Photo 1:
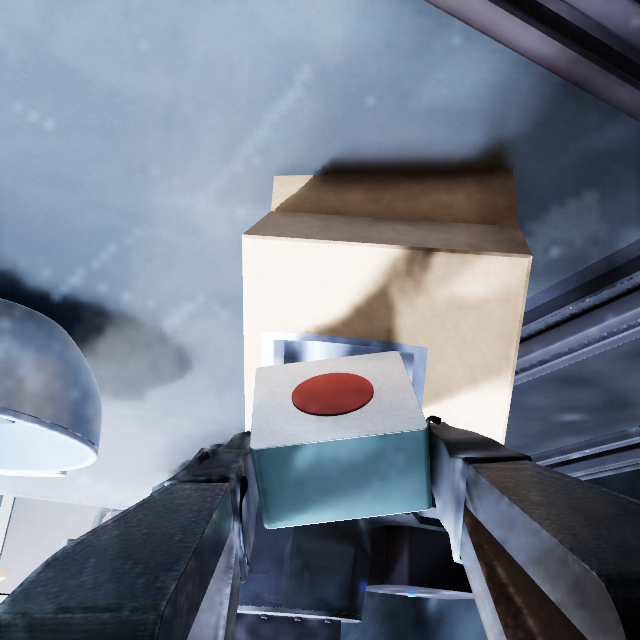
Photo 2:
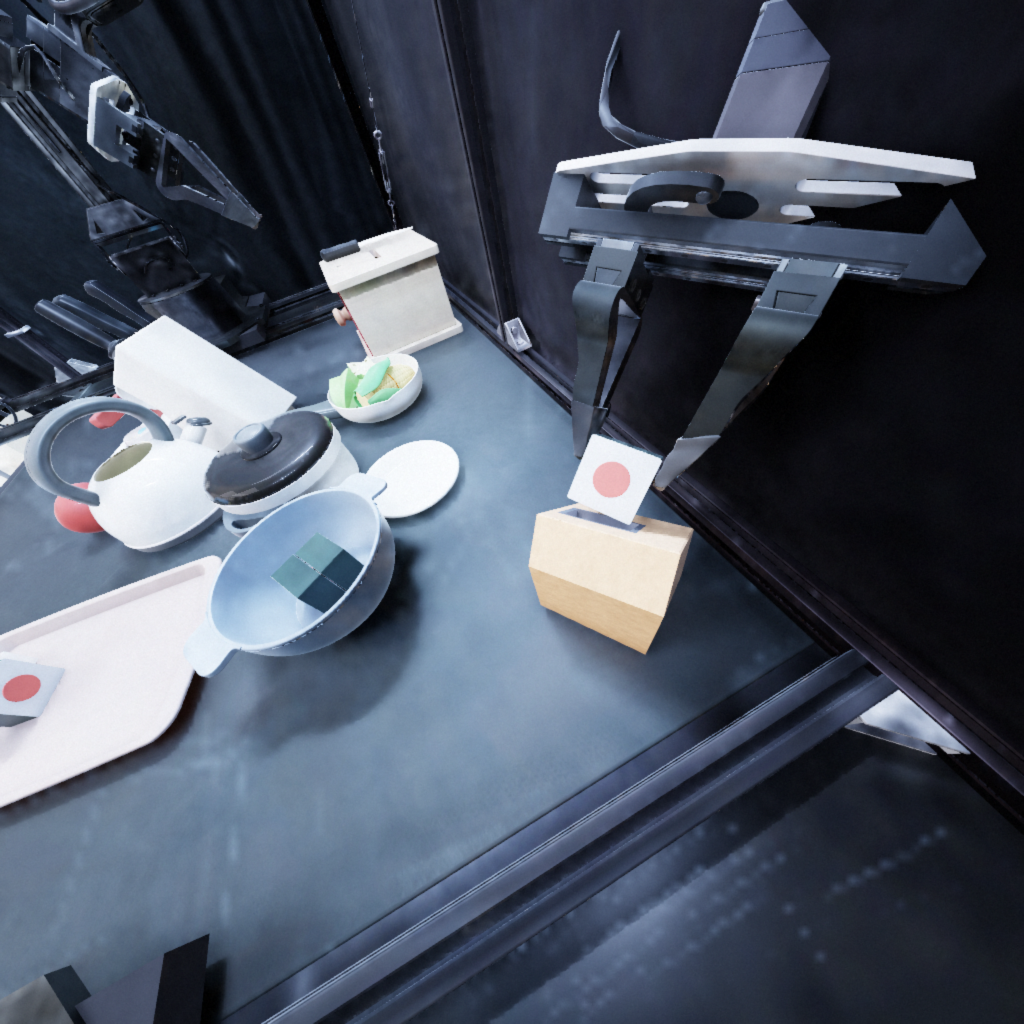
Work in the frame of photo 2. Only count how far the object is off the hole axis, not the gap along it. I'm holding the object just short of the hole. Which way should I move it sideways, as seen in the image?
Right.
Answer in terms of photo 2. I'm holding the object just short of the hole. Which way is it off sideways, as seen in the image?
Left.
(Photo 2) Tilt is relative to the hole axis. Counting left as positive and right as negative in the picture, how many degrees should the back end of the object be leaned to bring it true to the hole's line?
12°
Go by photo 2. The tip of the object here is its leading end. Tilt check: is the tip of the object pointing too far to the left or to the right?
left
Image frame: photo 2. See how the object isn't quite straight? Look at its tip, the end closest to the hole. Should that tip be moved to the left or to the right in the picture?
Right
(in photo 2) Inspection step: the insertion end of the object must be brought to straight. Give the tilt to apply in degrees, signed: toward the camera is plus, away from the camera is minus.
5°
